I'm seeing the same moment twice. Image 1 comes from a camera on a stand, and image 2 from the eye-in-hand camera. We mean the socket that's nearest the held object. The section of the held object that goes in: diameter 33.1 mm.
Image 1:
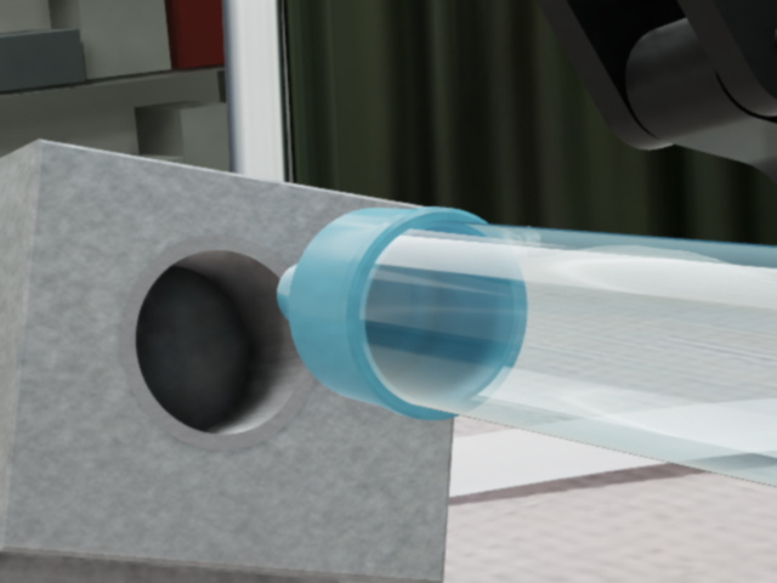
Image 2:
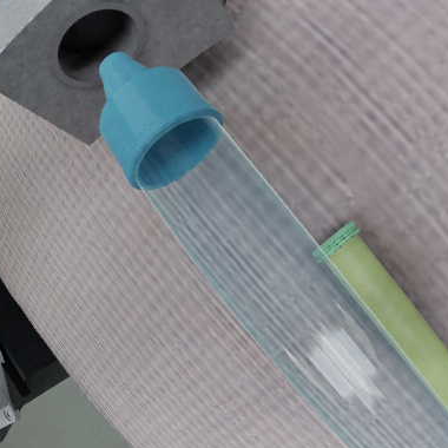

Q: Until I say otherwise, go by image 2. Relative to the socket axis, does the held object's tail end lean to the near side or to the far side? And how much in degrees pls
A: far side, 8°

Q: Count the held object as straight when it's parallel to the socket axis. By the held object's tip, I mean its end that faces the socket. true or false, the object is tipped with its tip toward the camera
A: true

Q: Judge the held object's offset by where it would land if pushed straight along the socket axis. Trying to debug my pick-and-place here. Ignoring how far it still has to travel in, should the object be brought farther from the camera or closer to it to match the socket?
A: Farther

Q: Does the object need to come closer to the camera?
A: No.

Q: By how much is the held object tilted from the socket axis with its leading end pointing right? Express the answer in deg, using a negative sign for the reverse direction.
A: -6
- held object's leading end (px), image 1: (302, 293)
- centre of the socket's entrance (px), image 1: (222, 341)
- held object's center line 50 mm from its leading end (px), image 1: (448, 315)
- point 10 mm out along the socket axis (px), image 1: (243, 337)
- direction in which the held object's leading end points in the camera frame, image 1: [-0.51, -0.07, 0.86]
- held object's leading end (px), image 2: (112, 63)
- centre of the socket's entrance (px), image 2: (98, 46)
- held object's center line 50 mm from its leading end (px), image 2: (182, 158)
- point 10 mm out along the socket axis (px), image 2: (104, 58)
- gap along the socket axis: 26.0 mm
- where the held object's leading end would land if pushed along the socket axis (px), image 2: (96, 31)
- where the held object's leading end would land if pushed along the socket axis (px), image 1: (243, 307)

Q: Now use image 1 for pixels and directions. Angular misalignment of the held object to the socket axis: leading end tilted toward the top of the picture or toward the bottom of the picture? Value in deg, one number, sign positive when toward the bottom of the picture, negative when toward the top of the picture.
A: -10

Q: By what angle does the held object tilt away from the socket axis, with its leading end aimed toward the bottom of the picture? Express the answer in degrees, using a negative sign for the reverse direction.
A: -10
